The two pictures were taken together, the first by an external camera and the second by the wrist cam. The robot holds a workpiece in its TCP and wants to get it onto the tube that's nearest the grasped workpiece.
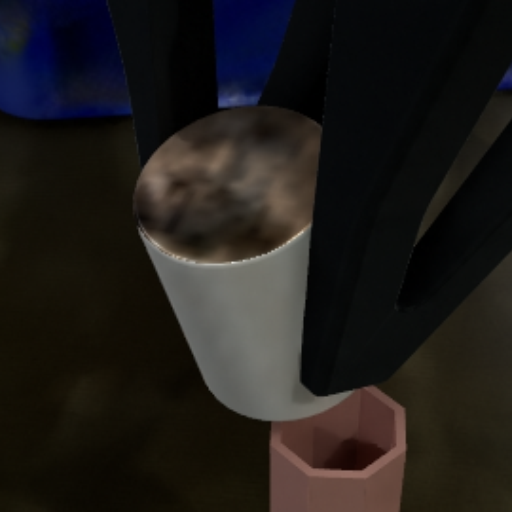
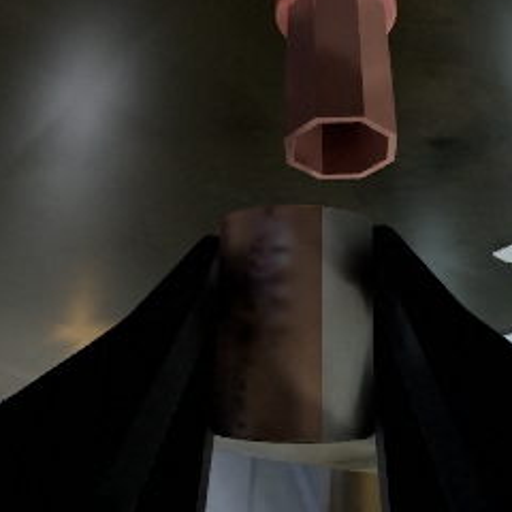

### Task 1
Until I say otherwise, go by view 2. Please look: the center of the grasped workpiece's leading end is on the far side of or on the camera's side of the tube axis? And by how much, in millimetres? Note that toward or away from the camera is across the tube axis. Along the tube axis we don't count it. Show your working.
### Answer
View 2: leading end at [296, 222], tube at [340, 149]
View 1: leading end at [288, 346], tube at [338, 426]
Let g be the gap along the axis, d the offset away from view 2's camera, and s the offset to the right in view 2
s ≈ -7.7 mm
In view 2 it looks 12.1 mm out along the axis: 0.84 g + 0.55 d + 0.02 s = 12.1
In view 1 it looks 11.0 mm out along the axis: 0.66 g - 0.53 d - 0.53 s = 11.0
Solving: g = 12.7 mm, d = 2.8 mm
So: Far side, 2.8 mm
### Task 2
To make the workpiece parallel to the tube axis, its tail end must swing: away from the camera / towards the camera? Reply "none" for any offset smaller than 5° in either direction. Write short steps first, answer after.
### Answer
If it were straight, the workpiece would be seen about 63° from end-on
It's seen about 77° from end-on
Its tail end leans 77 - 63 = 14° away from the camera, so its leading end points towards the camera
So: Towards
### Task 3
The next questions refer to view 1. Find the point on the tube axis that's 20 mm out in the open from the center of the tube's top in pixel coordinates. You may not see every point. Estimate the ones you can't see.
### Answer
[343, 330]
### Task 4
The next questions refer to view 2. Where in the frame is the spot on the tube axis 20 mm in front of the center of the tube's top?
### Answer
[343, 254]
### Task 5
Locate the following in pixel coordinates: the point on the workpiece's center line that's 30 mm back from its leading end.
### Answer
[293, 401]
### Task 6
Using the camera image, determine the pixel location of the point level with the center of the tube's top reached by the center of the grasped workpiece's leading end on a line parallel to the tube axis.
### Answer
[297, 159]
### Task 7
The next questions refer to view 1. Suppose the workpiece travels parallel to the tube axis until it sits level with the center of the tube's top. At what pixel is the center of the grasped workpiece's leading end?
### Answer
[288, 406]
